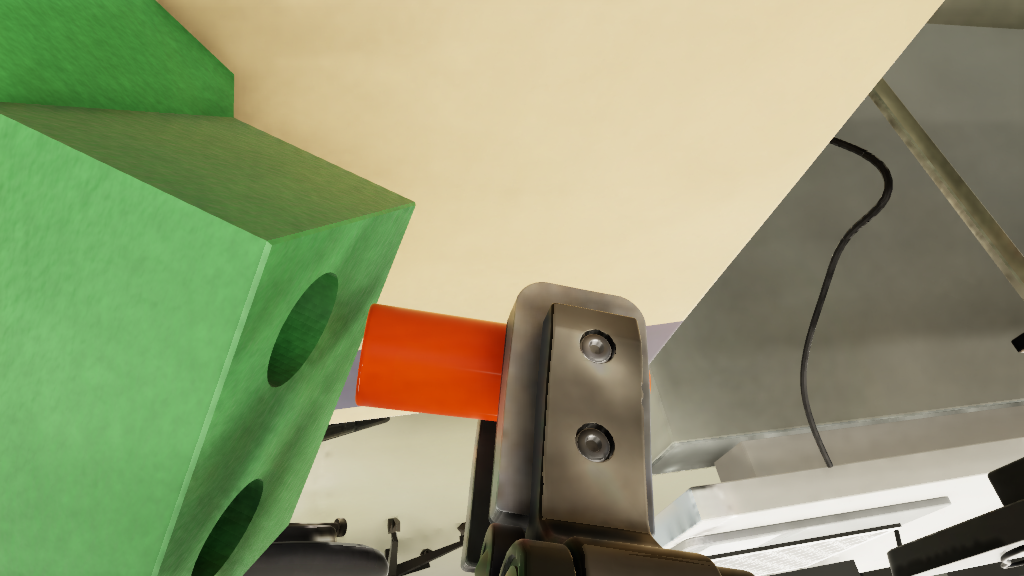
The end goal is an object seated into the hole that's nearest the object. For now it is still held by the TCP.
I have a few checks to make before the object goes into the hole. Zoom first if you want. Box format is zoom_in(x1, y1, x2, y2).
zoom_in(240, 230, 580, 570)
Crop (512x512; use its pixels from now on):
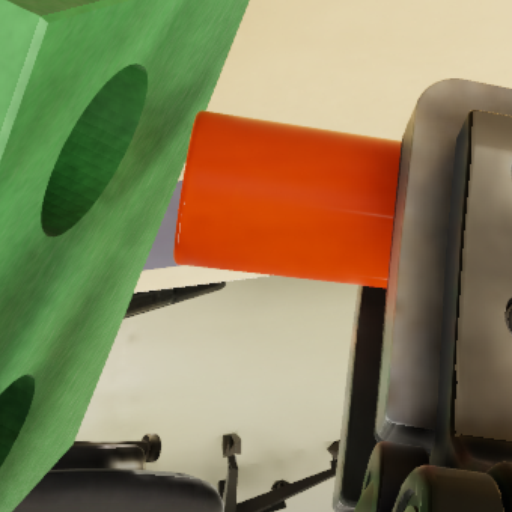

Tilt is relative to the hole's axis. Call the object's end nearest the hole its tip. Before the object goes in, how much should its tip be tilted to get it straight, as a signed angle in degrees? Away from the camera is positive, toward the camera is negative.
+9°

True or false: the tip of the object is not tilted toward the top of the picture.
True

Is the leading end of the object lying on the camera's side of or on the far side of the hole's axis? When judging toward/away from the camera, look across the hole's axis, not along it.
far side

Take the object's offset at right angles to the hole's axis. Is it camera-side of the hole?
No.

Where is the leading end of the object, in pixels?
(185, 186)

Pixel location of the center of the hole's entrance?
(97, 149)

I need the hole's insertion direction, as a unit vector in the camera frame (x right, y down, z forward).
[-0.90, -0.42, 0.07]

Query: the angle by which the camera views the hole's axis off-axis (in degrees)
73

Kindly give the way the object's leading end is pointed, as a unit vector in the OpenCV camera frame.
[-0.98, -0.15, -0.14]

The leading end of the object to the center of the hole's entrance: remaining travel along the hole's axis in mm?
8.0 mm

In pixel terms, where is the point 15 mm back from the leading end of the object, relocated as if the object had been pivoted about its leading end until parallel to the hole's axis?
(310, 246)

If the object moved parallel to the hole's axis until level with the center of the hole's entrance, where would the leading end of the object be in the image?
(119, 154)
